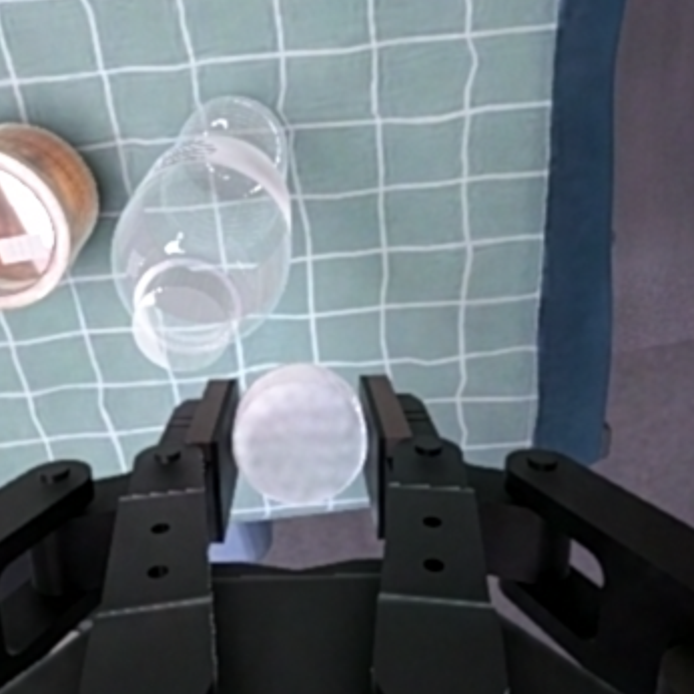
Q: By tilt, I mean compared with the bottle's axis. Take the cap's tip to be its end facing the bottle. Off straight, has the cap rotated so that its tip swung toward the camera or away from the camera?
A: Away from the camera
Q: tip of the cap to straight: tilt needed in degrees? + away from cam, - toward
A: -13°
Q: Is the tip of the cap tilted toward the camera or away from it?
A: away
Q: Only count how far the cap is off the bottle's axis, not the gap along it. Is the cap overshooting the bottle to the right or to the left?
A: right
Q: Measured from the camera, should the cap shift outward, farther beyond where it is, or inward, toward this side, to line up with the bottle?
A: Inward
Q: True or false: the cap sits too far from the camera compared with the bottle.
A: True
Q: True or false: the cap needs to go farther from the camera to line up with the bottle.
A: False
